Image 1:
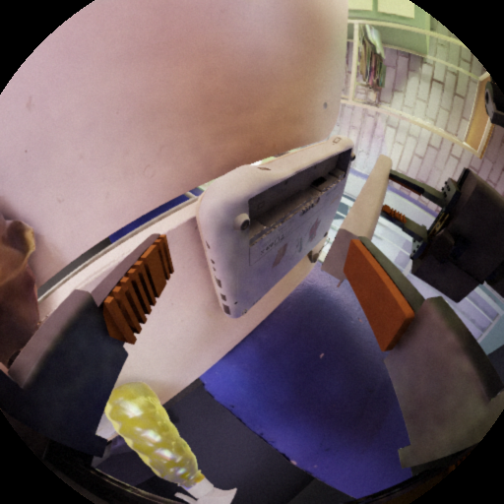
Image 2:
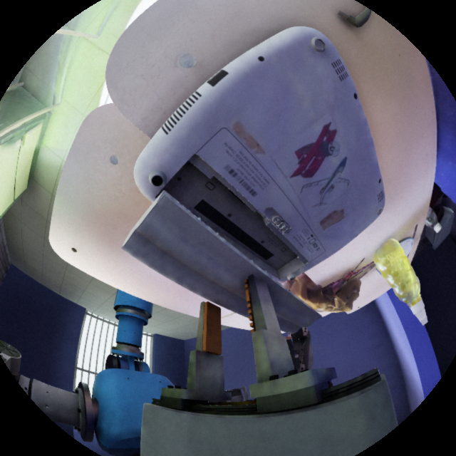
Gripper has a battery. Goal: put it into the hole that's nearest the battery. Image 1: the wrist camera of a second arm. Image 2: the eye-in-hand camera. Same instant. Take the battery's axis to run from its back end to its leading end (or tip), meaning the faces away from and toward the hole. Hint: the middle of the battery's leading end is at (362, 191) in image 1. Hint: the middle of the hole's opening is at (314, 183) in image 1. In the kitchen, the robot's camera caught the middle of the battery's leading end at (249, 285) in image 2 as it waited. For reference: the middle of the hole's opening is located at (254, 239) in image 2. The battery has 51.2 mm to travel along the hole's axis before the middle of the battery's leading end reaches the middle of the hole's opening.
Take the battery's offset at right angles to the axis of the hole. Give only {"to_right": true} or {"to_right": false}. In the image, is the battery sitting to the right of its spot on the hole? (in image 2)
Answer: {"to_right": false}
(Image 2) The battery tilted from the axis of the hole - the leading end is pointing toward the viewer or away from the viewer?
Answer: away
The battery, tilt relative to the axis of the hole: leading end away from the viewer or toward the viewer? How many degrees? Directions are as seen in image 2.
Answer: 7.7 deg away
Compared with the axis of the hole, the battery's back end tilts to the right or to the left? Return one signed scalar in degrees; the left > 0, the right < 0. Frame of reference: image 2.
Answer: 0.1
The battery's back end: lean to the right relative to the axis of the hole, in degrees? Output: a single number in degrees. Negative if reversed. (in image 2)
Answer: -0.1
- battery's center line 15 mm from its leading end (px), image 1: (375, 198)
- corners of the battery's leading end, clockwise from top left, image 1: (380, 153), (371, 177), (319, 268), (339, 227)
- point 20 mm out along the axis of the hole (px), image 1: (330, 190)
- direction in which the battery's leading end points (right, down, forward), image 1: [-0.79, -0.49, 0.37]
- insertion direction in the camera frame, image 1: [-0.71, -0.52, 0.47]
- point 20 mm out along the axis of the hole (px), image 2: (258, 253)
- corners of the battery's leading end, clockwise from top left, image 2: (164, 189), (311, 306), (284, 321), (130, 231)
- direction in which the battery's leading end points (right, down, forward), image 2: [-0.07, -0.57, 0.82]
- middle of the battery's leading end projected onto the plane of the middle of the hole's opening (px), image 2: (240, 241)
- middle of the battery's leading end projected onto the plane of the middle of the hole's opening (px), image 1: (320, 171)
